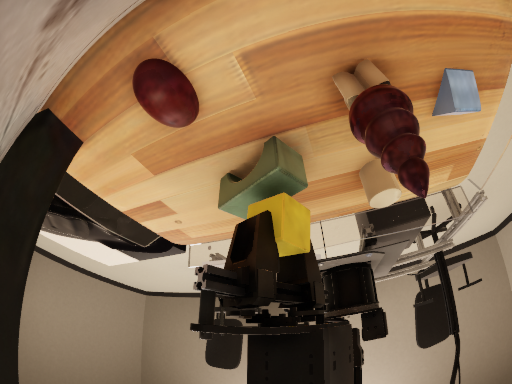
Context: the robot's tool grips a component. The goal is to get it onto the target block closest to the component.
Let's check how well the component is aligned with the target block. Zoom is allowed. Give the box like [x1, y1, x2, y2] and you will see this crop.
[160, 50, 420, 310]
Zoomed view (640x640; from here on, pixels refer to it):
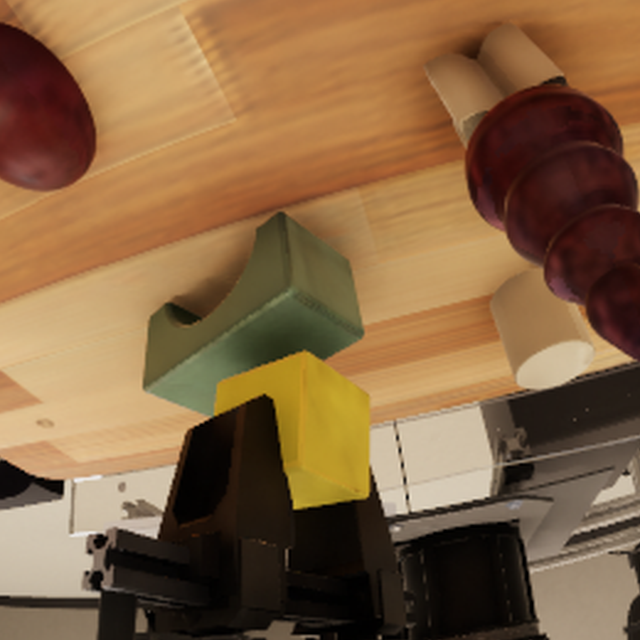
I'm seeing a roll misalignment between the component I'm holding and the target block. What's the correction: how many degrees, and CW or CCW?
5° CCW
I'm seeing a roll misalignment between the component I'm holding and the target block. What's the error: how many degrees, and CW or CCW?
5° CW
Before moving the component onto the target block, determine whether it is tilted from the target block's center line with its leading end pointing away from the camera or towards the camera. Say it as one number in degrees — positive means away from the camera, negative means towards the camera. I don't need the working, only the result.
-4
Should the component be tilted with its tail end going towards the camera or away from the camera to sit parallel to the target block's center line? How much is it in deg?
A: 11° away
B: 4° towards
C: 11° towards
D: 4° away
B
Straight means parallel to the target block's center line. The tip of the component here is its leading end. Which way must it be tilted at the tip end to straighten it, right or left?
left
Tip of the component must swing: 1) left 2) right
1
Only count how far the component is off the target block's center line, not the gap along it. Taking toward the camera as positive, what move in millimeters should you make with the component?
-2.8 mm
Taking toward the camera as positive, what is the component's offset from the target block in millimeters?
2.8 mm
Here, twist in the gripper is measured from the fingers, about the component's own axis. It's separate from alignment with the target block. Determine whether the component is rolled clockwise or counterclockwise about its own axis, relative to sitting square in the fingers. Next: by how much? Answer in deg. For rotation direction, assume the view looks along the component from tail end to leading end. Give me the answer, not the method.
2° clockwise
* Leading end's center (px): [294, 387]
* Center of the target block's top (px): [246, 367]
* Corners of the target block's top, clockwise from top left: [140, 392], [289, 289], [367, 338], [216, 422]
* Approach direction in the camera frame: [-0.02, -0.82, 0.57]
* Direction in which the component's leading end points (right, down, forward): [0.09, -0.86, 0.50]
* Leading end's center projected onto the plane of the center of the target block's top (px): [292, 359]
